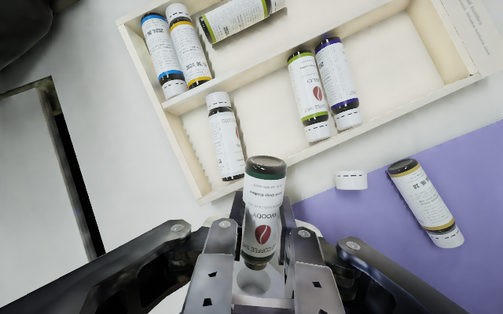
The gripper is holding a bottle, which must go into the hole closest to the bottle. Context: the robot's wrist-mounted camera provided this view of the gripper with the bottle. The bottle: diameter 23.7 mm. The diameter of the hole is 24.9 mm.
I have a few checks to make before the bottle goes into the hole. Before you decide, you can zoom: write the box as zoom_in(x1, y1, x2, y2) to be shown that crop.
zoom_in(140, 64, 390, 314)
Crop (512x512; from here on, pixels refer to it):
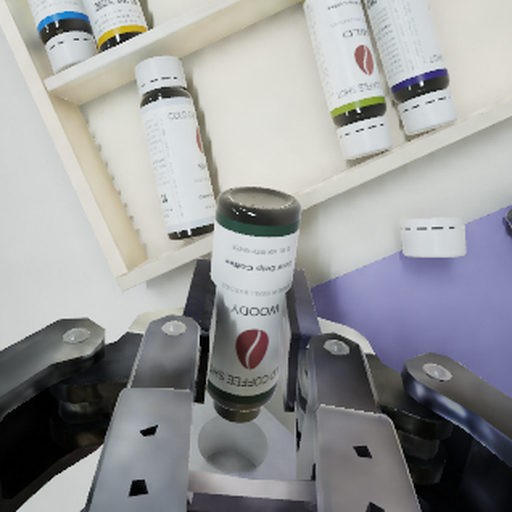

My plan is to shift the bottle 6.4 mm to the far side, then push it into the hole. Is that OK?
No. Swing the bottle's tail end 2° to the far side, pivoting on its leading end. Then make that move, and slide it straight in.
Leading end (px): [237, 402]
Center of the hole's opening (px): [232, 441]
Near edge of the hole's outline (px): [229, 473]
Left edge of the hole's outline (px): [198, 436]
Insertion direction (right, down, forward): [-0.09, 0.96, 0.25]
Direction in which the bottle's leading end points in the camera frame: [-0.08, 0.95, 0.29]
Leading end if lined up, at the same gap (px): [238, 388]
